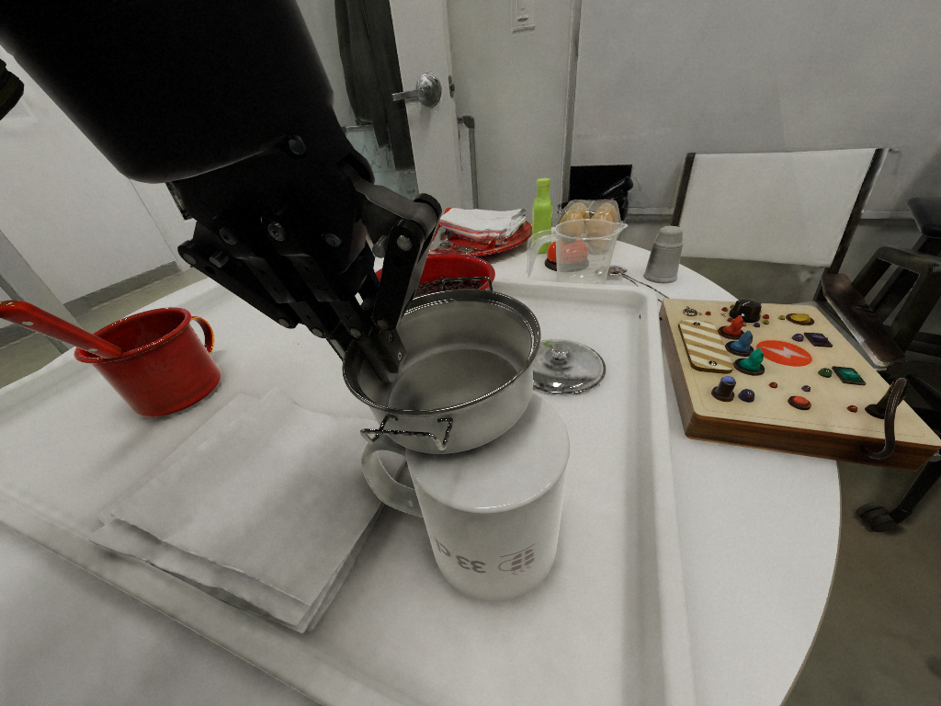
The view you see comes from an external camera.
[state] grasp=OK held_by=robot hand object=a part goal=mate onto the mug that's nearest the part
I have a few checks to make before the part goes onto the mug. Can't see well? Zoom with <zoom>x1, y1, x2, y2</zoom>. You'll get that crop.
<zoom>290, 250, 640, 600</zoom>
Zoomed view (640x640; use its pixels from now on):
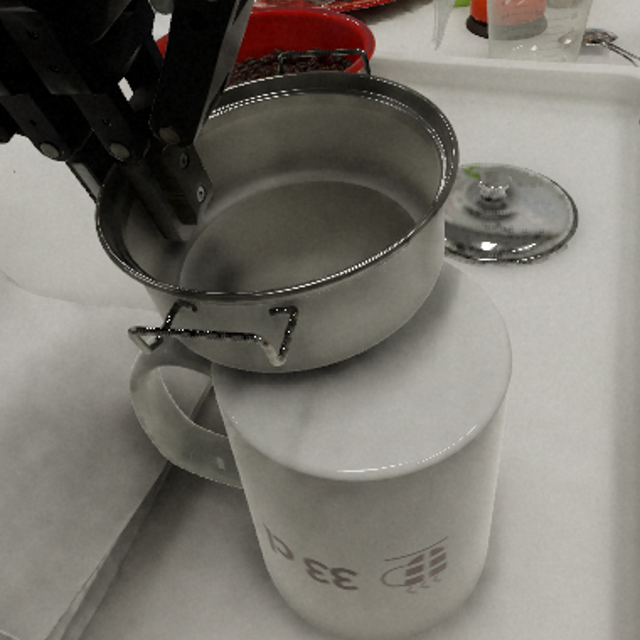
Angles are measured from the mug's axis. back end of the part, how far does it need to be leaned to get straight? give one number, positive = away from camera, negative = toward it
+2.0°
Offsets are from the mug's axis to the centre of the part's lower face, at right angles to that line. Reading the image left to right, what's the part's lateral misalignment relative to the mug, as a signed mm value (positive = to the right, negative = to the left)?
-14.2 mm
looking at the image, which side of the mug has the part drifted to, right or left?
left
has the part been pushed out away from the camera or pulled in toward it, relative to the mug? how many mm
pushed out away from the camera, 30.8 mm
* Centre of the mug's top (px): [358, 336]
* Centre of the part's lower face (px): [300, 259]
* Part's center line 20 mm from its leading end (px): [287, 211]
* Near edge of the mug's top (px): [380, 474]
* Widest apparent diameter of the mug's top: 300 px
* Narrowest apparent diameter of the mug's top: 232 px
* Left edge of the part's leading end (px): [167, 283]
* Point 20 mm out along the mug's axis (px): [354, 284]
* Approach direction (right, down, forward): [0.08, 0.81, 0.58]
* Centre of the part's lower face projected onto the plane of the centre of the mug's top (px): [301, 268]
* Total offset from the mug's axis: 33.9 mm
